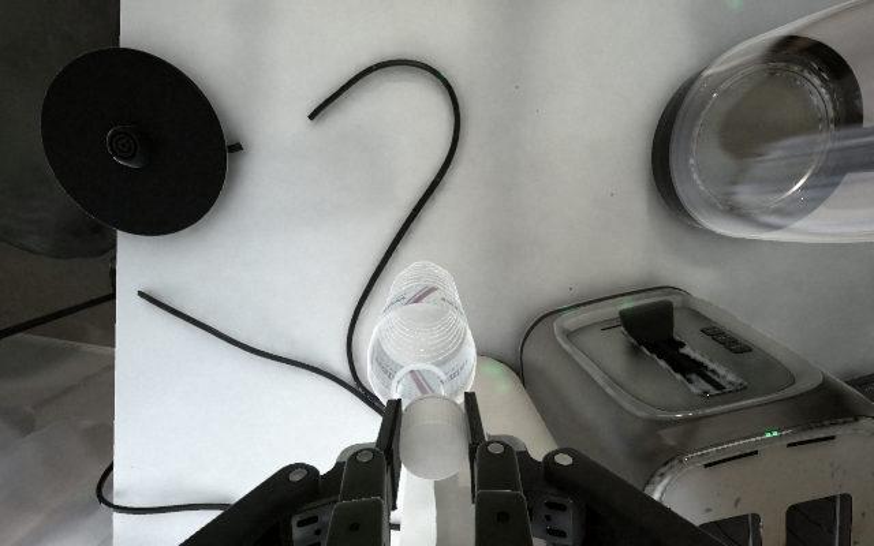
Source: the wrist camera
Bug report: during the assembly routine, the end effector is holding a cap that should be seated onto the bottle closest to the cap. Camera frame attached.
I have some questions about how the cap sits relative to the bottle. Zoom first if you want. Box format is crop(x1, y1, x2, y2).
crop(340, 370, 490, 520)
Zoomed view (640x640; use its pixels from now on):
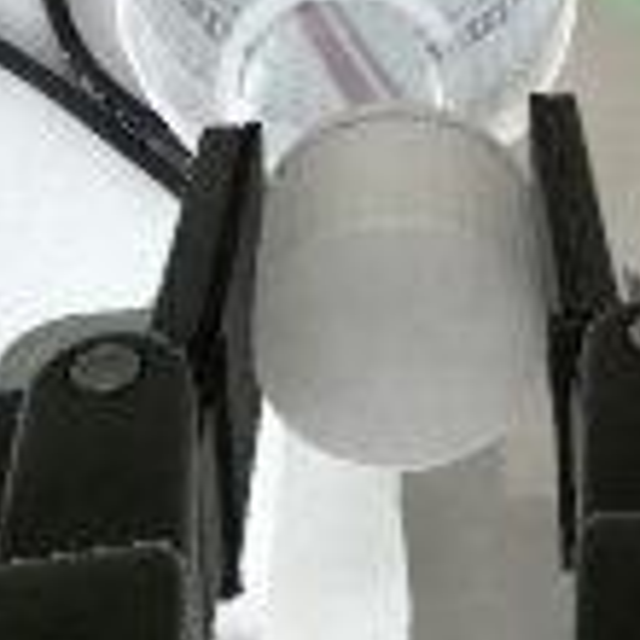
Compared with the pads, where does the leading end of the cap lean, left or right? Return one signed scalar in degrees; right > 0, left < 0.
0
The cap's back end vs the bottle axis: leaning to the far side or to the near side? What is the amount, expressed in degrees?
0°
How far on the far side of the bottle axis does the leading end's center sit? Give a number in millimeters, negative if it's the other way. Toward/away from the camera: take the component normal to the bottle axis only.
2
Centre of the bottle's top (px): (337, 178)
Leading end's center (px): (396, 221)
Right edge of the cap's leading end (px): (532, 220)
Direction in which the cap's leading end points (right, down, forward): [-0.02, -0.23, 0.97]
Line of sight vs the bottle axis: 35°
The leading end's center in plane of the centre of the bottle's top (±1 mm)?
No
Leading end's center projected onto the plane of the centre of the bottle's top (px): (396, 198)
